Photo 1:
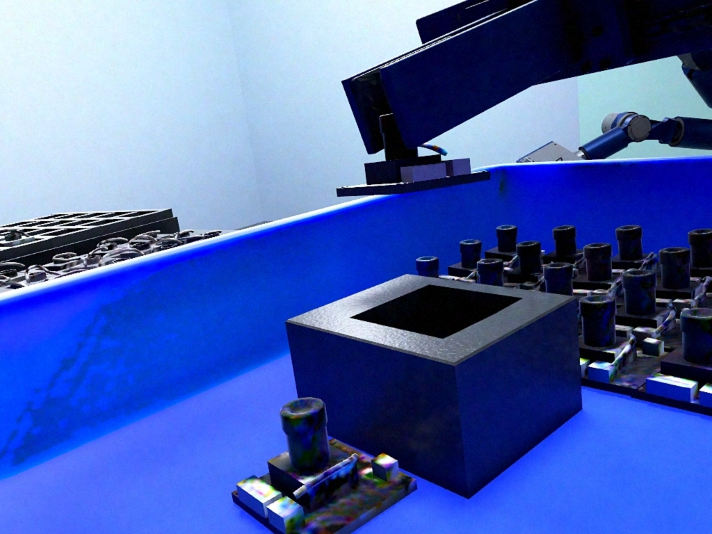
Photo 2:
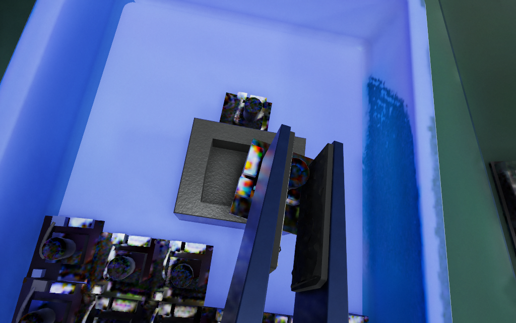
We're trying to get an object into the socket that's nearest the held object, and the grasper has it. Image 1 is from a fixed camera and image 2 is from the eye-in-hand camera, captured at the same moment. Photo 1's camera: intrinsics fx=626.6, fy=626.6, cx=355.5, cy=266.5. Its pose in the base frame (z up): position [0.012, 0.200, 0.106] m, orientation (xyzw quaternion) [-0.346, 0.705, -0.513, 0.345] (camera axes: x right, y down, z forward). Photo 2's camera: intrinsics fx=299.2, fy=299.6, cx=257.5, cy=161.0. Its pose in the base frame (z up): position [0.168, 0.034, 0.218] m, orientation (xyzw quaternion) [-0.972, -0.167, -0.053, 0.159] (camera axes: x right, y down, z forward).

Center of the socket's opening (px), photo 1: (436, 308)
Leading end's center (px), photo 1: (411, 188)
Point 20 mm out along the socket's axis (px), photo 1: (429, 248)
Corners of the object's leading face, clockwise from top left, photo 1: (337, 196), (419, 184), (490, 179), (401, 194)
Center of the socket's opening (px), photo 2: (239, 174)
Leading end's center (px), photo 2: (277, 187)
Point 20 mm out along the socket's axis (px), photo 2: (242, 165)
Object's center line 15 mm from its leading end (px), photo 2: (286, 182)
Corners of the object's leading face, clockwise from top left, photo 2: (252, 139), (322, 164), (304, 237), (228, 213)
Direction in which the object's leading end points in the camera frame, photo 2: [-0.19, 0.23, 0.95]
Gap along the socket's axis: 36.9 mm
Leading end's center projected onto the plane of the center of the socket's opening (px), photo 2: (264, 200)
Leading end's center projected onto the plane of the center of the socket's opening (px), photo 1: (423, 290)
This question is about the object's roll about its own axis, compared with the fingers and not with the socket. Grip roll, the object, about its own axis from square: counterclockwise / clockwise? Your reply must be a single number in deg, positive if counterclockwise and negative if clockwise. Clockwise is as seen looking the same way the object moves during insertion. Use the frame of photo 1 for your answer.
-3
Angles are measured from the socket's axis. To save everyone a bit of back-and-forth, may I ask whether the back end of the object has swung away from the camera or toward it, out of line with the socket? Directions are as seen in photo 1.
Away
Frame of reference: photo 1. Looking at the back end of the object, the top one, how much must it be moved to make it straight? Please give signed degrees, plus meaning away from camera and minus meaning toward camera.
-4°
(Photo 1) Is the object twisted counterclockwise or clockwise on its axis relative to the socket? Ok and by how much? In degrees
8° clockwise
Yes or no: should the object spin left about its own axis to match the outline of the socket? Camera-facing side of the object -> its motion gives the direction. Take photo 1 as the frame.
No
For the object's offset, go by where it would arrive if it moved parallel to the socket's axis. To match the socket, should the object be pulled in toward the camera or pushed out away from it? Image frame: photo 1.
Pulled in
